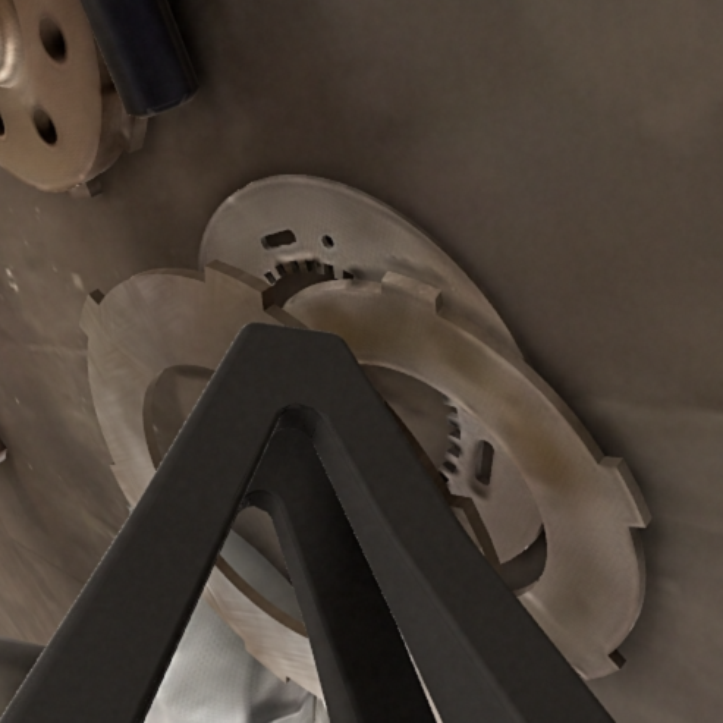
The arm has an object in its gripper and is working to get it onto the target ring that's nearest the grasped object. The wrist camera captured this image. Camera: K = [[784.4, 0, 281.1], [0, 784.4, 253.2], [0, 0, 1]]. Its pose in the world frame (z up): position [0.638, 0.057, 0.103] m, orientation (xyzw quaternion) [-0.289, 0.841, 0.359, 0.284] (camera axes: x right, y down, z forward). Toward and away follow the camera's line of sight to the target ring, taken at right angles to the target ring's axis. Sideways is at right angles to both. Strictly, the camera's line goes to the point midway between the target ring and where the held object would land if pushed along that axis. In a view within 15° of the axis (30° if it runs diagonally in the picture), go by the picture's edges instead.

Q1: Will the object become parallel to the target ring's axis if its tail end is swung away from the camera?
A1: Yes

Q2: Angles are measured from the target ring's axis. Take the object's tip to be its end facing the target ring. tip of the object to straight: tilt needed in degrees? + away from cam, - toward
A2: -3°

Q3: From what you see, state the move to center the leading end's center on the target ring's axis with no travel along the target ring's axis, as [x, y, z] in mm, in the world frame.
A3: [-18.5, 11.4, 0.0]

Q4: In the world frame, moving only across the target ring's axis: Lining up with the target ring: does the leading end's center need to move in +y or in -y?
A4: +y

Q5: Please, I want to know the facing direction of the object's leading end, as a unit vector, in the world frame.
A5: [0.02, 0.06, -1.00]

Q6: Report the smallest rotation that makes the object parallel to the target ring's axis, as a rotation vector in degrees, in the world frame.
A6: [-3, 1, 0]

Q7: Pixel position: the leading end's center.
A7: (260, 500)

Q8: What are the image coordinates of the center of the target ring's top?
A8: (414, 484)

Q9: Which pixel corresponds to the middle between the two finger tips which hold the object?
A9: (275, 370)

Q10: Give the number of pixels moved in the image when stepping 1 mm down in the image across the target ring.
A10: 4.8

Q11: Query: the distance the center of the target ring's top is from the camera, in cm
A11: 18.1 cm

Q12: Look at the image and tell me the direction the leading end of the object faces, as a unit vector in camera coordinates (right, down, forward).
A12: [0.66, -0.42, 0.63]

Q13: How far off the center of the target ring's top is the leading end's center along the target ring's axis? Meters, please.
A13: 0.0348 m

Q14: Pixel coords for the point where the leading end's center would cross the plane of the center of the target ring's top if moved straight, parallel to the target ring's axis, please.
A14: (374, 398)
